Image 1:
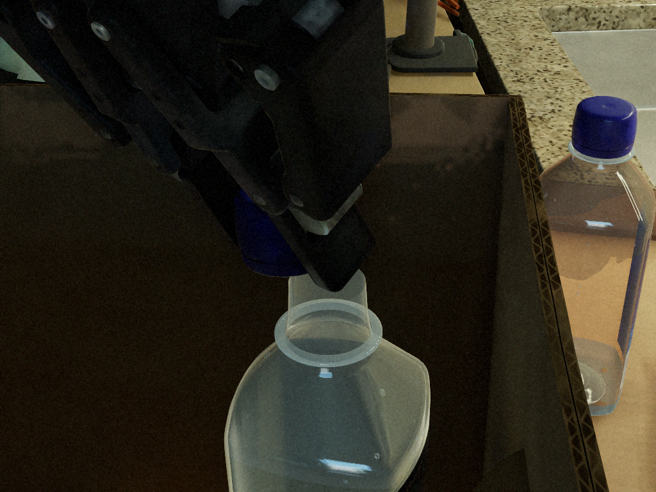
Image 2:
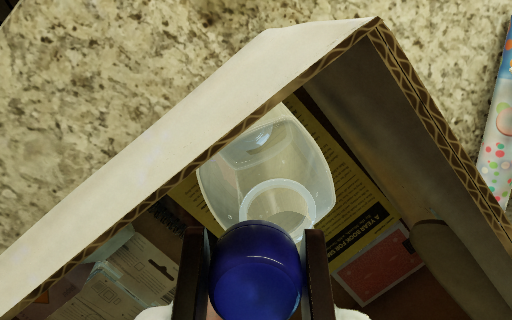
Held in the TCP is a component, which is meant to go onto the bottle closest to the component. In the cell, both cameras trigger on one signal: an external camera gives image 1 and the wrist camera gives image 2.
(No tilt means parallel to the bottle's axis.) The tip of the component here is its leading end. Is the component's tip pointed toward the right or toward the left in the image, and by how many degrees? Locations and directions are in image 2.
Toward the right, 6°
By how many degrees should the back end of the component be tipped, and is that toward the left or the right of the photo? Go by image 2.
6°, toward the right.
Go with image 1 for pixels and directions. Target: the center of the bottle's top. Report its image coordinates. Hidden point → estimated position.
[327, 281]
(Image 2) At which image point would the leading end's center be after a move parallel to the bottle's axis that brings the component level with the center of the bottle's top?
[254, 245]
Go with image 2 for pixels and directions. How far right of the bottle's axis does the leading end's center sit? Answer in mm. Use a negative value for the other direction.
-12.3
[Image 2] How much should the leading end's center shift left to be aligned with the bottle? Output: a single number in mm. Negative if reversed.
-12.3
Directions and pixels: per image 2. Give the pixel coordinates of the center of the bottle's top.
[285, 238]
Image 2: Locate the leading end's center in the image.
[255, 254]
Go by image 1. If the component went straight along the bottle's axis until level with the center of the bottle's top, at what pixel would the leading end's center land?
[293, 269]
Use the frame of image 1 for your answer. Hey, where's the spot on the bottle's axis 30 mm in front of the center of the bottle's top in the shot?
[325, 192]
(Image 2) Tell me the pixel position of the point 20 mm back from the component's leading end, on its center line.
[255, 292]
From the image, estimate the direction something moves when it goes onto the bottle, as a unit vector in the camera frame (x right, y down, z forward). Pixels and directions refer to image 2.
[-0.10, -0.34, 0.94]
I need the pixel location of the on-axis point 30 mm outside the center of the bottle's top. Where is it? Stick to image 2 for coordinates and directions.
[303, 291]
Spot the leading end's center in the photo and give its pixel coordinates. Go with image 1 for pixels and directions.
[292, 252]
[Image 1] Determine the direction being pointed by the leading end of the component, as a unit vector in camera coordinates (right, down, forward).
[0.10, 0.88, 0.47]
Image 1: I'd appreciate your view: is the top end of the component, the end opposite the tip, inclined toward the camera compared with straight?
No
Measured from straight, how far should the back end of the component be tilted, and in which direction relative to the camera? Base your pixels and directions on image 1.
4°, toward the camera
